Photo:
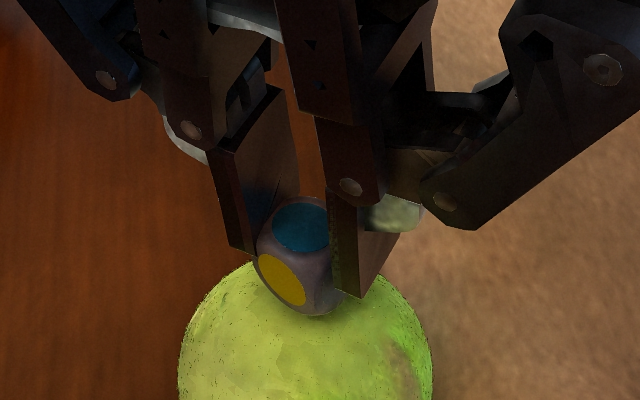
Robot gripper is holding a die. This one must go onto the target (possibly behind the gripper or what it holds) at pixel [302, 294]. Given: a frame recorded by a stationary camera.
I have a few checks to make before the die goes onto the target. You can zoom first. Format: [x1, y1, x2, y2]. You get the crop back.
[220, 190, 390, 360]
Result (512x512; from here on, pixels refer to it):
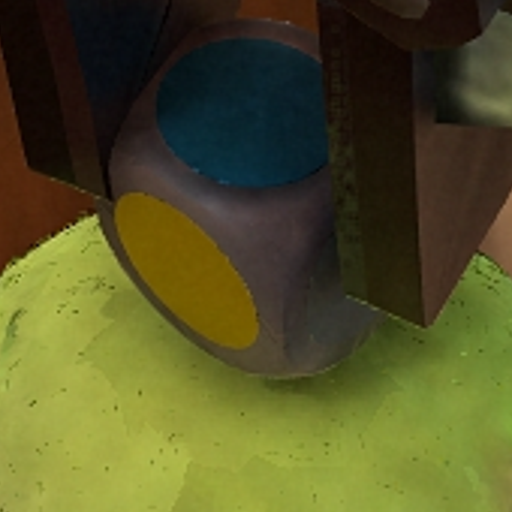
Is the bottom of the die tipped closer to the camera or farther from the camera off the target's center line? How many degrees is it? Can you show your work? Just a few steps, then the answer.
Bottom at [276, 276]
10 mm back along its center line: [272, 193]
If it were straight, that would be at [273, 191]
The difference has a component of 1.7 px closer to the camera
At about 9.95 px/mm, that's 1.7 / 9.95 = 0.2 mm
Its upper end leans asin(0.2 / 10) = 1° that way, so its bottom points farther from the camera
Answer: 1 degree farther
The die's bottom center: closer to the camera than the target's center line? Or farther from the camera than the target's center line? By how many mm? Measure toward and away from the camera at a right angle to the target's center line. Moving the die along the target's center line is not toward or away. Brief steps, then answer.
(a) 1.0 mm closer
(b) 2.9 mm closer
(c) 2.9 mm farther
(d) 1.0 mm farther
Bottom at [276, 276], target at [249, 315]
Gap along the axis ≈ 1.1 mm
Pushed straight on, it lands at [277, 285]
Its miss has a component of 29.0 px farther from the camera
Scale that way ≈ 9.97 px/mm
Offset = 29.0 / 9.97 = 2.9 mm
Answer: c
